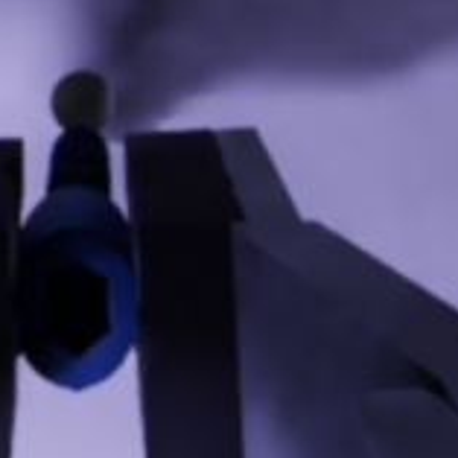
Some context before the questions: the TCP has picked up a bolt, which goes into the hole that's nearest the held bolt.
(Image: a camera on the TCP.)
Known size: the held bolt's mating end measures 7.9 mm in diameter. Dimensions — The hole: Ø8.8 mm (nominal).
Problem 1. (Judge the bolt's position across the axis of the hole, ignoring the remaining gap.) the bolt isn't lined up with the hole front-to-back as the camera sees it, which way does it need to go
forward, toward the camera

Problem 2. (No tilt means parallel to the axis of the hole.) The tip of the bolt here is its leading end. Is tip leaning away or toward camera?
away

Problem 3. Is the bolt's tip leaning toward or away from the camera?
It's leaning away from the camera.
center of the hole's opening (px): [82, 103]
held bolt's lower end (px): [79, 158]
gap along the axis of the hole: 5.7 mm
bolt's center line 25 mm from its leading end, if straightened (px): [72, 358]
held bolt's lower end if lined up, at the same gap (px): [81, 132]
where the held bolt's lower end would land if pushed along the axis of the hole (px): [81, 127]
